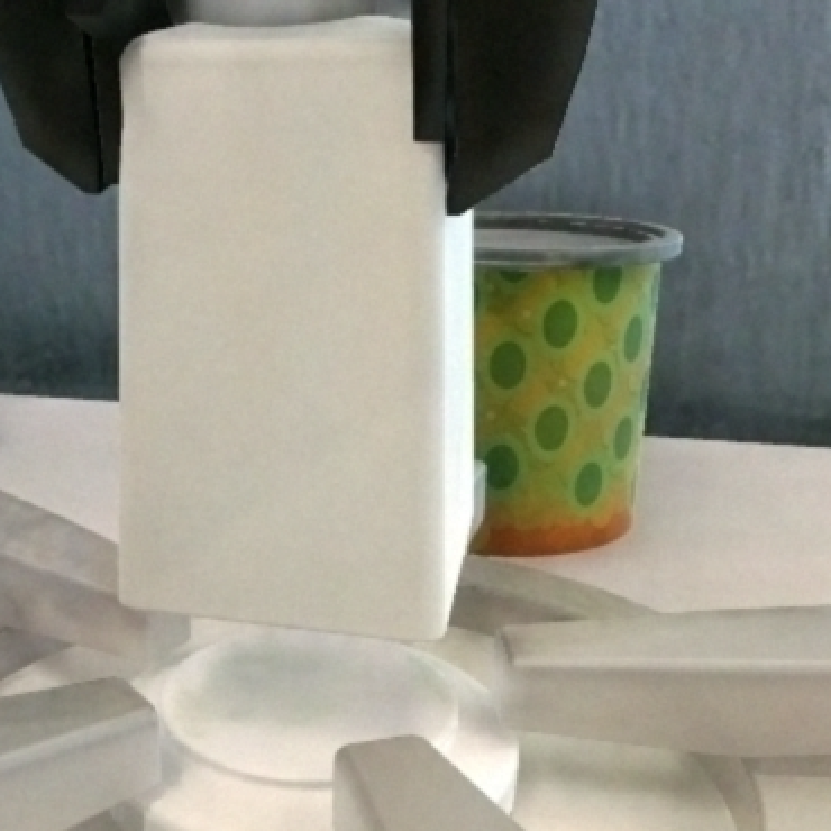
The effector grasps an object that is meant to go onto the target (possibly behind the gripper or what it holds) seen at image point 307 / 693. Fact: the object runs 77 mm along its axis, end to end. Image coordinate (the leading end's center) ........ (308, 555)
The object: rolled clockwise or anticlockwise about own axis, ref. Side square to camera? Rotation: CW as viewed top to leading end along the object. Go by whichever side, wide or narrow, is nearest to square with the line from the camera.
clockwise

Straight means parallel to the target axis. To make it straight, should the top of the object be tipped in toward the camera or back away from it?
It should be tipped 4 degrees back away from the camera.

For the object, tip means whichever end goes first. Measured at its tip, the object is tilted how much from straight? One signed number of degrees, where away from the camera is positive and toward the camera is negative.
+4°

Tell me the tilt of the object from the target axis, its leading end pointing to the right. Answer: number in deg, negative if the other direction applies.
+1
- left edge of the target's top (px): (157, 689)
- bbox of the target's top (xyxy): [158, 627, 456, 778]
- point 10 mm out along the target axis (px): (308, 617)
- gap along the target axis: 18.2 mm
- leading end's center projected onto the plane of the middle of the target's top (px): (306, 695)
